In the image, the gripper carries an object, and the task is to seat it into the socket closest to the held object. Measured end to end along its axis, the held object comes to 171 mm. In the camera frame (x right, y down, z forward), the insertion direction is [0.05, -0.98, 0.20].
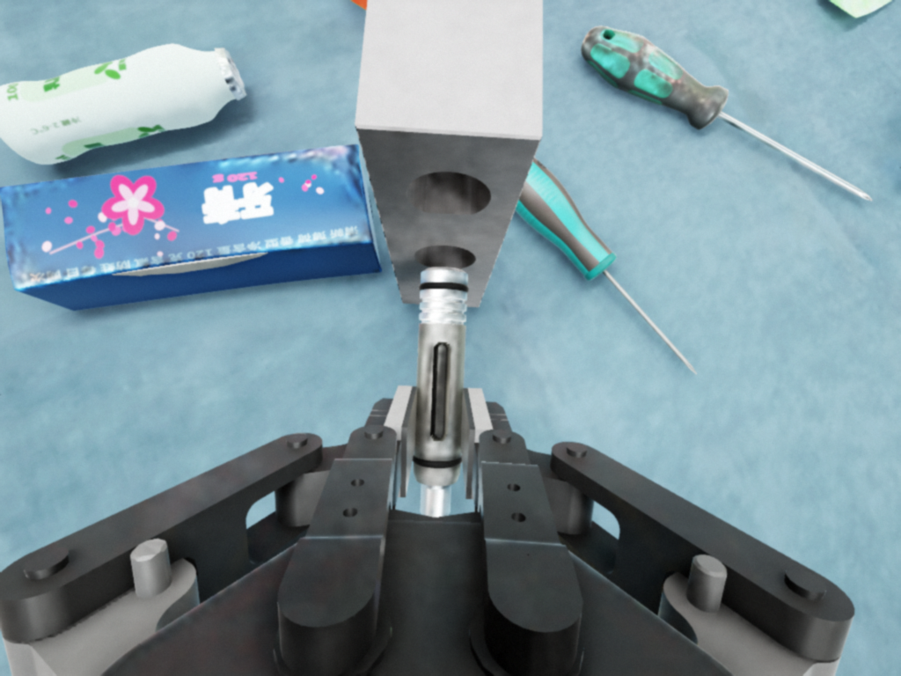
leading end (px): [444, 270]
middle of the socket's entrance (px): [444, 258]
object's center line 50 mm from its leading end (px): [439, 405]
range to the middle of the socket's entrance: 16.6 cm
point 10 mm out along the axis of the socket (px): [443, 283]
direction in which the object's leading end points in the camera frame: [0.04, -1.00, 0.02]
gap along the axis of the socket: 6.3 mm
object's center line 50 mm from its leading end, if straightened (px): [437, 406]
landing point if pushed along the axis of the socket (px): [445, 254]
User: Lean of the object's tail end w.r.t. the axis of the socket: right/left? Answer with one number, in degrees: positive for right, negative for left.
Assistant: 1
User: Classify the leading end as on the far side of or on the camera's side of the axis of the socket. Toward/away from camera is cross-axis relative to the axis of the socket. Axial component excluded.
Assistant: camera's side
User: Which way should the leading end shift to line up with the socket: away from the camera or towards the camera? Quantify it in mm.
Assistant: away, 4.0 mm
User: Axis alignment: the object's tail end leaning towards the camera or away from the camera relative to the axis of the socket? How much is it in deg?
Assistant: away, 11 degrees
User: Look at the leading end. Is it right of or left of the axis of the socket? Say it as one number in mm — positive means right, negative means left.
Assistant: 0.1
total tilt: 11 degrees
